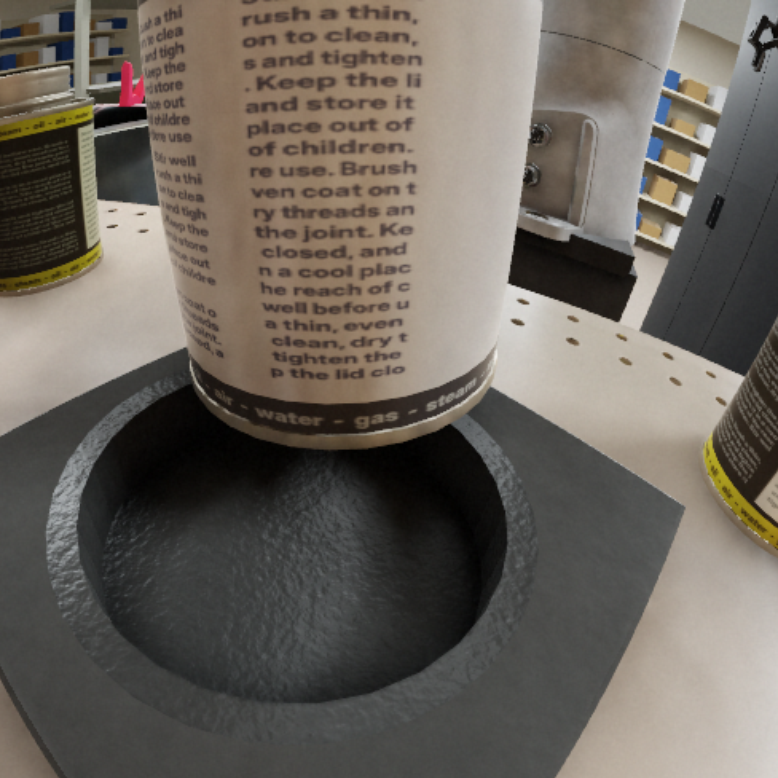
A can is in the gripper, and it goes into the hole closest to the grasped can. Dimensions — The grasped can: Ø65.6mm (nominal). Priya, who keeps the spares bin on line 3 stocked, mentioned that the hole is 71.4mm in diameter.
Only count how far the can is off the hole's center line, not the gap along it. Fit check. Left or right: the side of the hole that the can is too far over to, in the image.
Right

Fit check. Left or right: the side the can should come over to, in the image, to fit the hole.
Left

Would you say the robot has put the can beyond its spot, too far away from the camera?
Yes

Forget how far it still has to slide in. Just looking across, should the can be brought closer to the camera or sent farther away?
closer

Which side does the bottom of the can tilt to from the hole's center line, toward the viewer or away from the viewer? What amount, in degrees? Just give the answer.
1 deg away

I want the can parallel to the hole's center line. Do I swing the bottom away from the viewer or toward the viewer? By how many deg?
1 deg toward

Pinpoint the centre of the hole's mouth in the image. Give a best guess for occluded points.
(293, 489)

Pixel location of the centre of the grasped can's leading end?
(342, 345)

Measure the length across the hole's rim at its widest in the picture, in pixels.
429

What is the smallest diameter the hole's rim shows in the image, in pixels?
334

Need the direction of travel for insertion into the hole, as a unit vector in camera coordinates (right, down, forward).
[-0.15, 0.72, 0.68]

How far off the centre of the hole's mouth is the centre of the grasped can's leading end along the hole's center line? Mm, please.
5 mm

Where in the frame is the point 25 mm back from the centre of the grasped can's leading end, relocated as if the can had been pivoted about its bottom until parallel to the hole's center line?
(356, 235)

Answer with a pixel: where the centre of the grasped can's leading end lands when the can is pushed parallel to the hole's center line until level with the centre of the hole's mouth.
(340, 364)
